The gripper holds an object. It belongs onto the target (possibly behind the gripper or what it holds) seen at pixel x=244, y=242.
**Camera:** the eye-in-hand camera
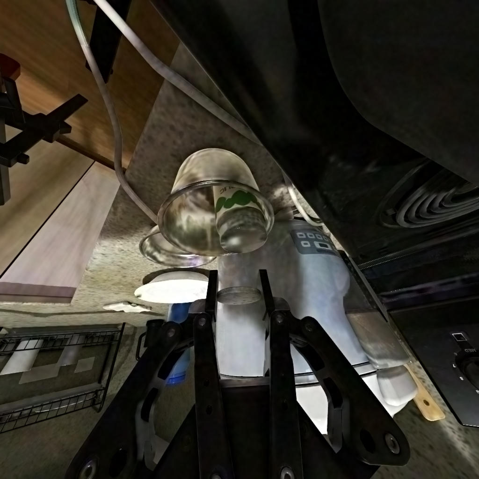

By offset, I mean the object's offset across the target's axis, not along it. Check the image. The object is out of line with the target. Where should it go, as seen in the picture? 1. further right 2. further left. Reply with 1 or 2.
1
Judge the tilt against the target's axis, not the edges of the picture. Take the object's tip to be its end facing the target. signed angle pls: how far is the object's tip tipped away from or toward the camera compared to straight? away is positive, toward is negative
+3°
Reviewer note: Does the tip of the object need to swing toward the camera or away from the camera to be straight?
The tip needs to swing 3° toward the camera.
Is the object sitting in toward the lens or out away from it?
out
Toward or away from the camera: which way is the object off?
Away from the camera
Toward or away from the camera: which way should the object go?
Toward the camera
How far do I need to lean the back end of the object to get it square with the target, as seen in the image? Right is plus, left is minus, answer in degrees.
4°
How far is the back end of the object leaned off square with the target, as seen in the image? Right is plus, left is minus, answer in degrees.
-4°
